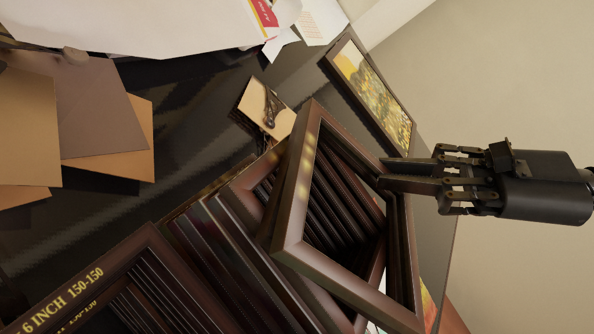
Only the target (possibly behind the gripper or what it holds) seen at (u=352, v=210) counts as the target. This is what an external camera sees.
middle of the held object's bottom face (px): x=354, y=215
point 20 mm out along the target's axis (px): x=368, y=203
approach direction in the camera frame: [-0.69, 0.42, 0.59]
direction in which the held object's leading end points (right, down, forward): [-0.70, 0.41, 0.59]
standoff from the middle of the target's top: 5.3 mm
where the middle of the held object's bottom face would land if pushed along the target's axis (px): x=349, y=217
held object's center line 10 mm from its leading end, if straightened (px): x=362, y=212
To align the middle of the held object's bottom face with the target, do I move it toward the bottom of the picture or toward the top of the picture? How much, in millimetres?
up, 5.1 mm
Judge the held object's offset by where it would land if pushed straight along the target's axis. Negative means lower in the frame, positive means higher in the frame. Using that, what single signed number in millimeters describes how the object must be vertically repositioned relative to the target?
+5.1 mm
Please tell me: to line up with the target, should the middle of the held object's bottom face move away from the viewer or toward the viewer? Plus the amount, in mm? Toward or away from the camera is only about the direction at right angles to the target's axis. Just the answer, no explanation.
away, 9.9 mm
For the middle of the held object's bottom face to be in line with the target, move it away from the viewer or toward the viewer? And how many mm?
away, 9.9 mm
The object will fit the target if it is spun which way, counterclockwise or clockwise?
clockwise
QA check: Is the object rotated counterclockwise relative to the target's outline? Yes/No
Yes
